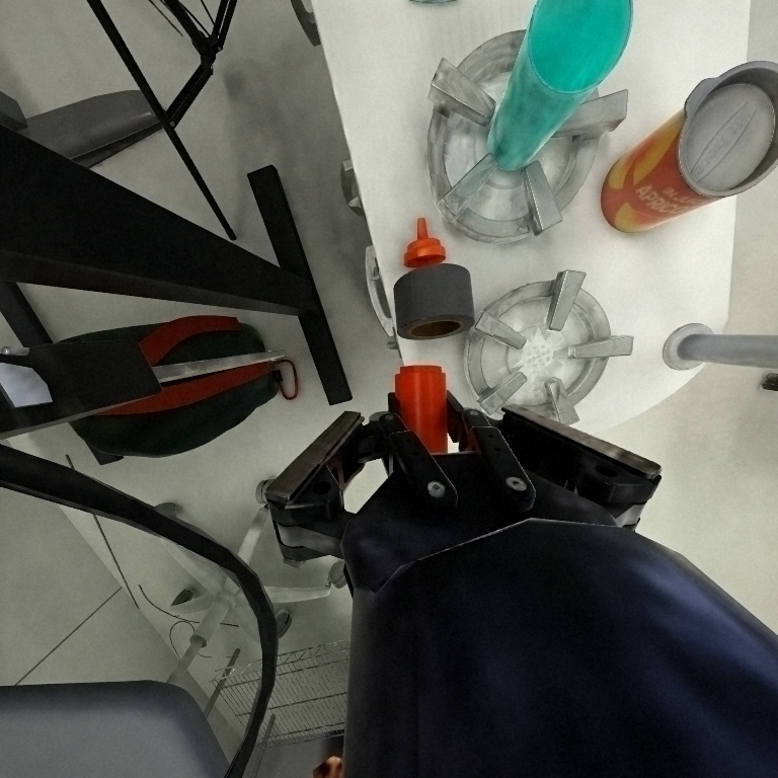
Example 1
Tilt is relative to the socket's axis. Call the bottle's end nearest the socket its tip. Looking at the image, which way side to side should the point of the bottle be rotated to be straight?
Left
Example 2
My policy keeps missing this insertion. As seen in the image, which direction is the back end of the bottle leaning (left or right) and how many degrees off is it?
Left, 5 degrees
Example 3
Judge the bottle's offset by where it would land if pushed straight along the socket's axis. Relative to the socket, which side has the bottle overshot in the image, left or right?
Left
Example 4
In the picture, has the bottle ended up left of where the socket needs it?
Yes
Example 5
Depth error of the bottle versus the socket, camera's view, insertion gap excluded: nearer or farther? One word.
nearer
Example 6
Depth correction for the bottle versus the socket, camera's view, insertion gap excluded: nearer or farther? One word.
farther
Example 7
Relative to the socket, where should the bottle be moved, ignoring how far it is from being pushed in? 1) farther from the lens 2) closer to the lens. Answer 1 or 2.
1
